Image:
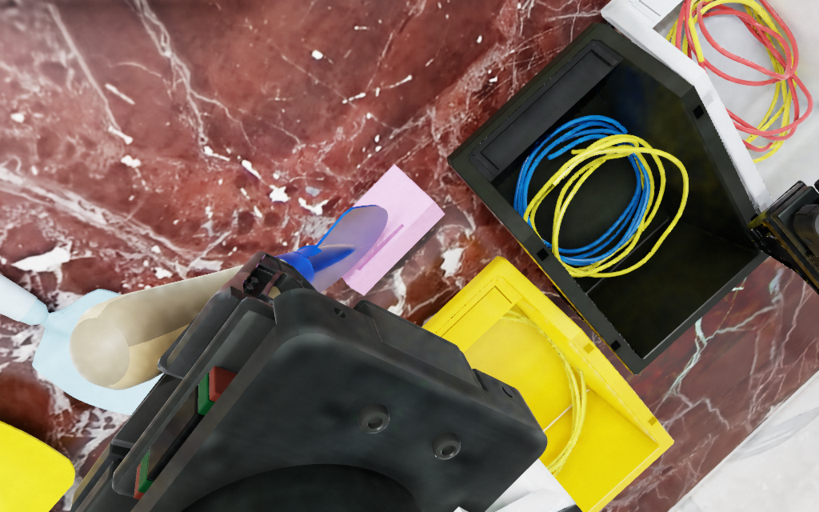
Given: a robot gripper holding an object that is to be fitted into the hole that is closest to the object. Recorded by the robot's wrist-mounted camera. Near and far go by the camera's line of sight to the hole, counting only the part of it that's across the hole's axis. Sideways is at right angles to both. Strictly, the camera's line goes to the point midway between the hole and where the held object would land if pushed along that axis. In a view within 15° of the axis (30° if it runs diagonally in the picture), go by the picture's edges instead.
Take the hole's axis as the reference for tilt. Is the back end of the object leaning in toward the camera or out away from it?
toward
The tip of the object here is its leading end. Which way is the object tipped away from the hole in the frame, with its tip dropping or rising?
rising
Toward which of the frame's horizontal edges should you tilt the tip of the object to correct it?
Toward the bottom edge
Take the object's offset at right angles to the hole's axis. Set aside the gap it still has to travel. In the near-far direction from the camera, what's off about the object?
It's too near the camera.
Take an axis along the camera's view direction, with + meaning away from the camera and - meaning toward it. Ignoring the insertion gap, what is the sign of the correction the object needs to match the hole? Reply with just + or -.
+
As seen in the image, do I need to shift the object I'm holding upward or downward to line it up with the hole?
upward
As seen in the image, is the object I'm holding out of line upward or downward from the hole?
downward
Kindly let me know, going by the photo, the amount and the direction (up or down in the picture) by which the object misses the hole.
Down, 1 mm
